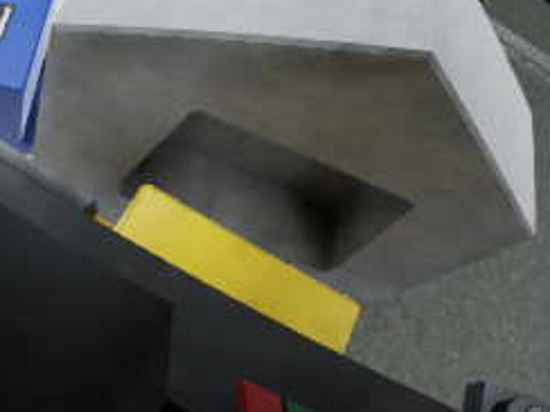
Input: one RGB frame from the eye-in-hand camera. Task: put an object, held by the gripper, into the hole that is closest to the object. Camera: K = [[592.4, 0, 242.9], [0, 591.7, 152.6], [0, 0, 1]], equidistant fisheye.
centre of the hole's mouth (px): (262, 203)
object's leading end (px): (220, 265)
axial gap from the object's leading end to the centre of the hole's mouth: 13.8 mm
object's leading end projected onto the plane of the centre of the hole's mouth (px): (236, 206)
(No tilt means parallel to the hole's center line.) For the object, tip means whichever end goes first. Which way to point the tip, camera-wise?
Away from the camera.
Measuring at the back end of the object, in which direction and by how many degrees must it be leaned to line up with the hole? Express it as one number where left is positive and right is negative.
-11°
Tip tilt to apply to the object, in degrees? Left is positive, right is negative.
+11°
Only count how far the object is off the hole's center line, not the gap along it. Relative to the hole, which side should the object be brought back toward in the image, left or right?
Right
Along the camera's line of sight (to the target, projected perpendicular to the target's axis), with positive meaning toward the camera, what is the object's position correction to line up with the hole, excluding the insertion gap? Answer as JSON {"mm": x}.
{"mm": 4.1}
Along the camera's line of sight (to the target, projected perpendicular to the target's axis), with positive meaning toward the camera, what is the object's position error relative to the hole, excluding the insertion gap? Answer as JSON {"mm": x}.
{"mm": -4.1}
